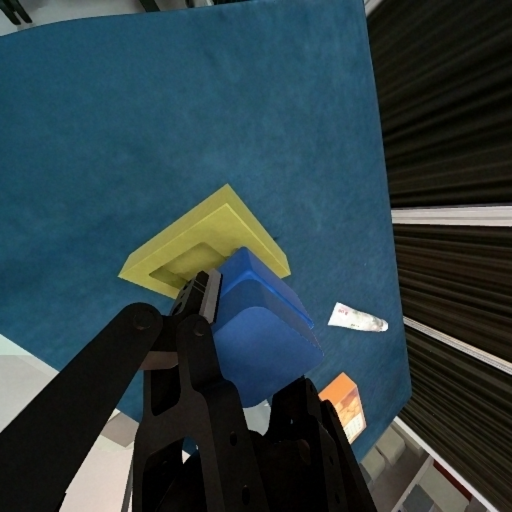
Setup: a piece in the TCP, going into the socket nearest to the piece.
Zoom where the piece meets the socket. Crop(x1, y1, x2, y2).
crop(110, 130, 380, 400)
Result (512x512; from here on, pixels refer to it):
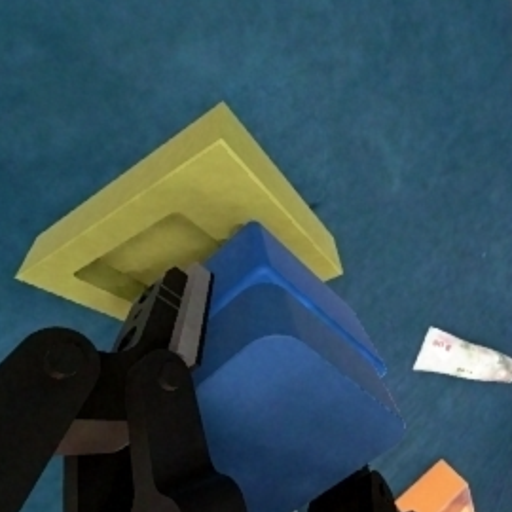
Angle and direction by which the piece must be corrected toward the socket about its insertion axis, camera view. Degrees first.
7° clockwise
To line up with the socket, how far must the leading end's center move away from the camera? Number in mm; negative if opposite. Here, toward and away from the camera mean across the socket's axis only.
14.3
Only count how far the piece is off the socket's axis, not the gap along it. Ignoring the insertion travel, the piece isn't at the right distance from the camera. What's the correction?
Move it farther from the camera.
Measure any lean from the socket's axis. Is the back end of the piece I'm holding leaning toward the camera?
Yes.
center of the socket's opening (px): (178, 279)
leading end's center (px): (251, 319)
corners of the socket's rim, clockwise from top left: (70, 275), (176, 209), (273, 283), (179, 324)
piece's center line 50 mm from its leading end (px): (267, 441)
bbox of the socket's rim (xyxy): [70, 209, 273, 324]
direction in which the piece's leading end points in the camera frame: [-0.16, -0.43, 0.89]
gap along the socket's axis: 27.7 mm
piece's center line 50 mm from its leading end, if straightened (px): (257, 469)
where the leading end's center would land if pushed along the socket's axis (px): (249, 264)
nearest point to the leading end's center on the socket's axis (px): (170, 334)
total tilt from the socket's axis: 23°
